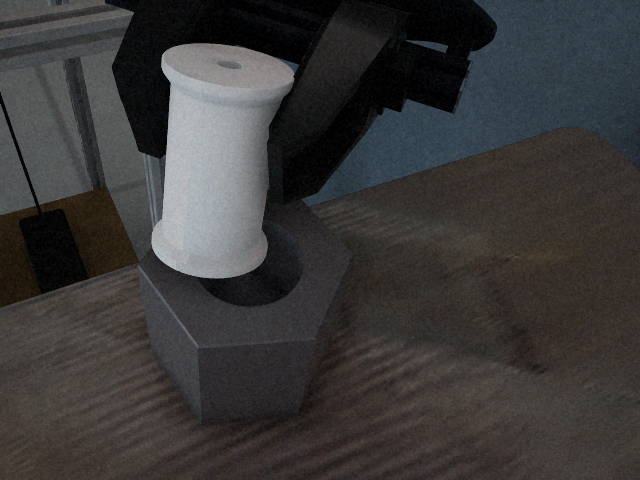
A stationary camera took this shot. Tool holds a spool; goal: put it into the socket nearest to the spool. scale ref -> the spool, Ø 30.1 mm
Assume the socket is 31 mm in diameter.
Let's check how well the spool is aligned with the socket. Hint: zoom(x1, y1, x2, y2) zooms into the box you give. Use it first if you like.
zoom(40, 0, 430, 390)
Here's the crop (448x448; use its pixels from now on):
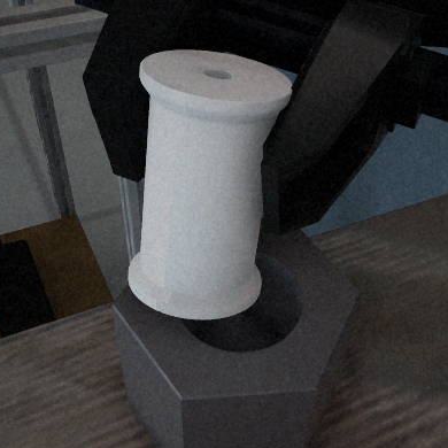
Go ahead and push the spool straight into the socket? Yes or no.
No. Swing the spool's back end 5.2° left and 19.7° closer to the camera, pivoting on its leading end. Move the spool 11 mm right and 3 mm farther from the camera. Then push it straight in.
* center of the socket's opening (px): (240, 298)
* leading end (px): (195, 281)
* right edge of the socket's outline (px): (303, 299)
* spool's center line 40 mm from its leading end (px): (213, 117)
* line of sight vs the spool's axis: 56.8°
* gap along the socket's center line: 10 mm
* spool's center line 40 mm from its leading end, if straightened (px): (192, 153)
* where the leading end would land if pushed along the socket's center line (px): (195, 306)
